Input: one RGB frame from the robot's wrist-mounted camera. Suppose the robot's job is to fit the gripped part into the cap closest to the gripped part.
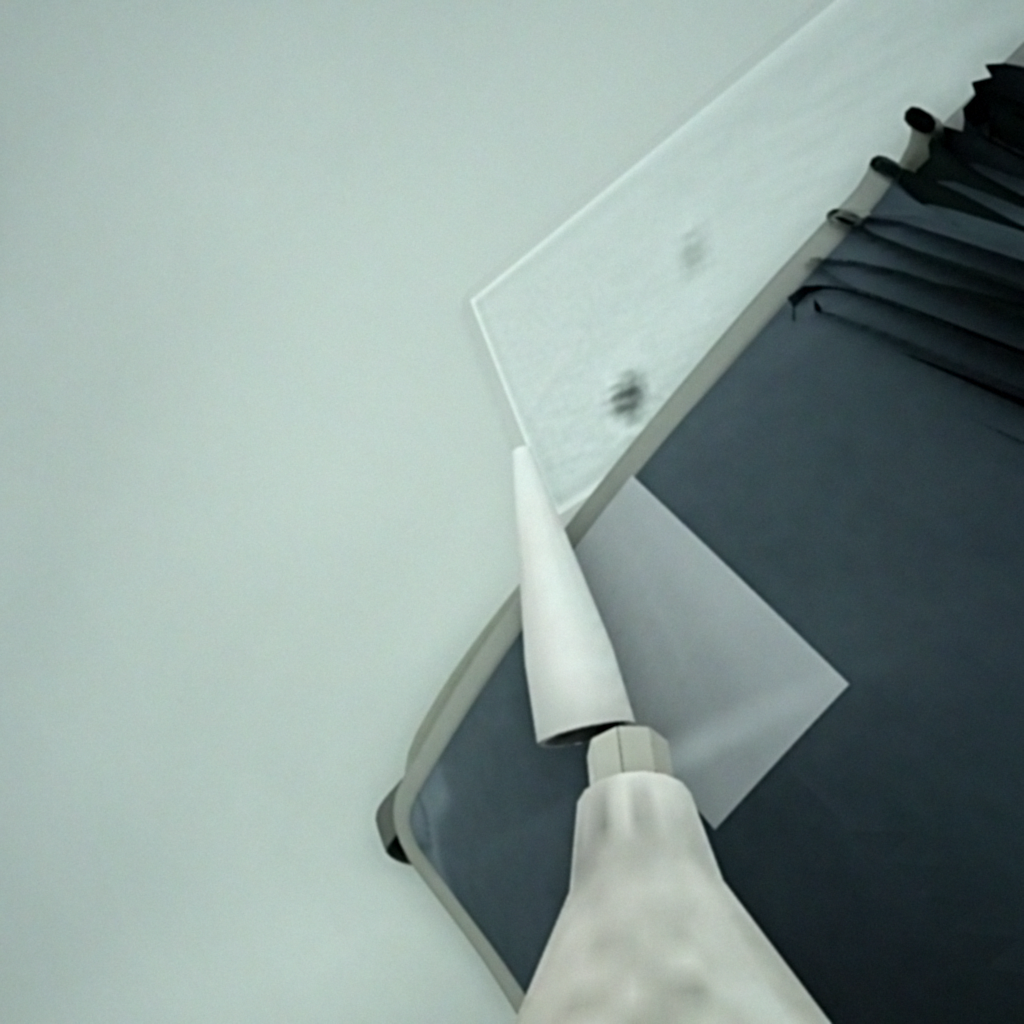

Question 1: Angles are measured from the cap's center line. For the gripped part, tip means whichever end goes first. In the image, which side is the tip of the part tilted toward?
Right
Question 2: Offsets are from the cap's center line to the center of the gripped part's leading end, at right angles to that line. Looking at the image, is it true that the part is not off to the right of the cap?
No
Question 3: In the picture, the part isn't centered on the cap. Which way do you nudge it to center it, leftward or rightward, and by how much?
Leftward, 5.5 mm
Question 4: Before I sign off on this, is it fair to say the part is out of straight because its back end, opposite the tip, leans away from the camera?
No
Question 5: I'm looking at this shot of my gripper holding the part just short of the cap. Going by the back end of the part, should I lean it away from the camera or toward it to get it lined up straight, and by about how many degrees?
Away from the camera, 26.4°
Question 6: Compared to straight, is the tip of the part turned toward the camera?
No
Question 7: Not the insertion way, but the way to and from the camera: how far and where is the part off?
7.7 mm too close to the camera
